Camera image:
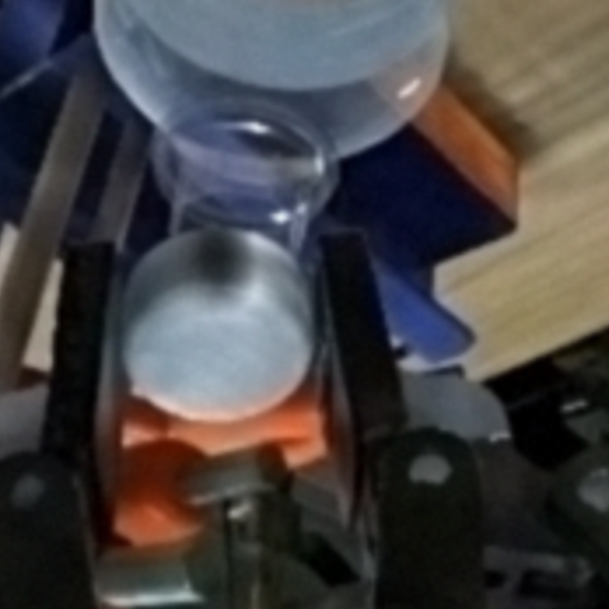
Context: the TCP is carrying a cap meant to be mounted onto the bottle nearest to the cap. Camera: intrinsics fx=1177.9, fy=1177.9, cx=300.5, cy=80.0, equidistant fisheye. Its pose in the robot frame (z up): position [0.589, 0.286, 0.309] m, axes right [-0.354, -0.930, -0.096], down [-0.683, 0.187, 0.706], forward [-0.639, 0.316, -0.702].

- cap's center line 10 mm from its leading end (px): (218, 350)
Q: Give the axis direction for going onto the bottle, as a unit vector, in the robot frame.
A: [0.00, 0.00, -1.00]
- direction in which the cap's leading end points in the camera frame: [-0.09, -0.51, 0.86]
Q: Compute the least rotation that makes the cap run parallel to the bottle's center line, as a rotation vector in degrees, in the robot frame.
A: [-15, -10, 0]
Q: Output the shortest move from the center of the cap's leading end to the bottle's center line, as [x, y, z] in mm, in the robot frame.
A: [-3.5, 0.6, 0.0]
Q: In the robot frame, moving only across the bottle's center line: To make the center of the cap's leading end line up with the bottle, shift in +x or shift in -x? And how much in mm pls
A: -x, 3 mm
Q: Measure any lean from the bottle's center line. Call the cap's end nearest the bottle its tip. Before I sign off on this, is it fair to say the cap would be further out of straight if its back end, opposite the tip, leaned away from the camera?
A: No
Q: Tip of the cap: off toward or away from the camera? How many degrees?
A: Away, 16°
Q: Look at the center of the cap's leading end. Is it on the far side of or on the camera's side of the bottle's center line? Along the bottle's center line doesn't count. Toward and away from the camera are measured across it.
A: camera's side
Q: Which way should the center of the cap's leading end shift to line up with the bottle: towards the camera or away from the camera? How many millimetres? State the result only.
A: away, 3 mm
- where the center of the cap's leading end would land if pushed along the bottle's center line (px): (231, 216)
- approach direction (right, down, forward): [0.10, -0.71, 0.70]
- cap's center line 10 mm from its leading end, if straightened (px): (206, 361)
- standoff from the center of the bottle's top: 16 mm
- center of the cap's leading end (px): (216, 301)
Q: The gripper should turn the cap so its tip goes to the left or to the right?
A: So the tip goes to the right.
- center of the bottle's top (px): (236, 231)
